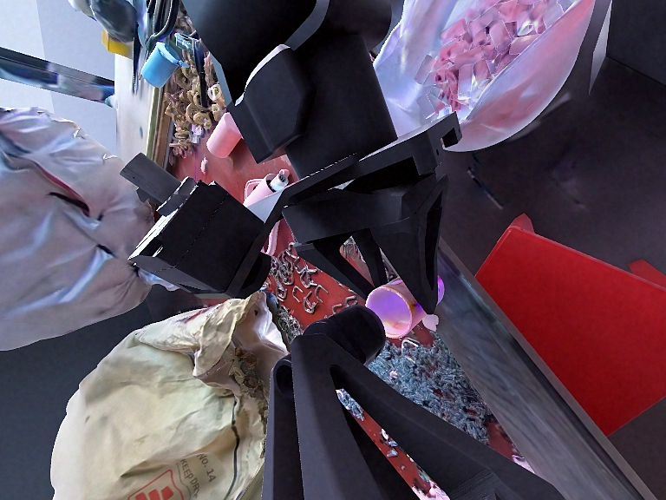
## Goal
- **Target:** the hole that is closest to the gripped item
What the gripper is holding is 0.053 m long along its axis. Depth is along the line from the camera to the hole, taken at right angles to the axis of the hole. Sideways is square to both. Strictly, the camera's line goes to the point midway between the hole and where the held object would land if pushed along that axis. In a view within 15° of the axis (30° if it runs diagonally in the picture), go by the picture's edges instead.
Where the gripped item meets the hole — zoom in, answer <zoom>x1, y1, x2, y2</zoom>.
<zoom>230, 240, 470, 480</zoom>
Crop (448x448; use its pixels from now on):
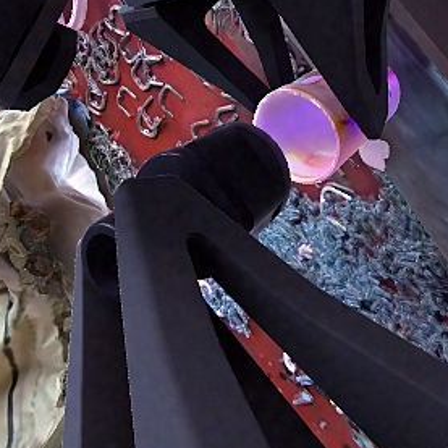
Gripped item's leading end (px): [244, 171]
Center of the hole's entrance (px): [293, 136]
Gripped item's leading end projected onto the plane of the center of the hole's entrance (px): [294, 135]
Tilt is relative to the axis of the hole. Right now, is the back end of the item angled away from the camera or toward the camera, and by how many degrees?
Toward the camera, 10 degrees
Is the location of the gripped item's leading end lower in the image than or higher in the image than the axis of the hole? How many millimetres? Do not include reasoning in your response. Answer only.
Higher, 0.2 mm
